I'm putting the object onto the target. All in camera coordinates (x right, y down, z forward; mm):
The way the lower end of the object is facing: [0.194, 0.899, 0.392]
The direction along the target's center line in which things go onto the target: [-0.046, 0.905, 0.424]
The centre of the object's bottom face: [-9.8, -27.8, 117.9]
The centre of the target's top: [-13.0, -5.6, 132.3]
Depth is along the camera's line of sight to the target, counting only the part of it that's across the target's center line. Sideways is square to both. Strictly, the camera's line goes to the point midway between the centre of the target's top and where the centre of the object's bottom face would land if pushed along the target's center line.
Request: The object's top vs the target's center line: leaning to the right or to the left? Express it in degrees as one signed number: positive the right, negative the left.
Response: -14
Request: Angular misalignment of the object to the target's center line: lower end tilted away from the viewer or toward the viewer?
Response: toward
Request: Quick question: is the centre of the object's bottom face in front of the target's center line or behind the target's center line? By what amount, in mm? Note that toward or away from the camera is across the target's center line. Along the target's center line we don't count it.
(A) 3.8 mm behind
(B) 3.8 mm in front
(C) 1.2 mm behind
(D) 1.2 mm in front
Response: B
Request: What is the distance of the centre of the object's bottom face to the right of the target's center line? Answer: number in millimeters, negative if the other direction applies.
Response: 1.7
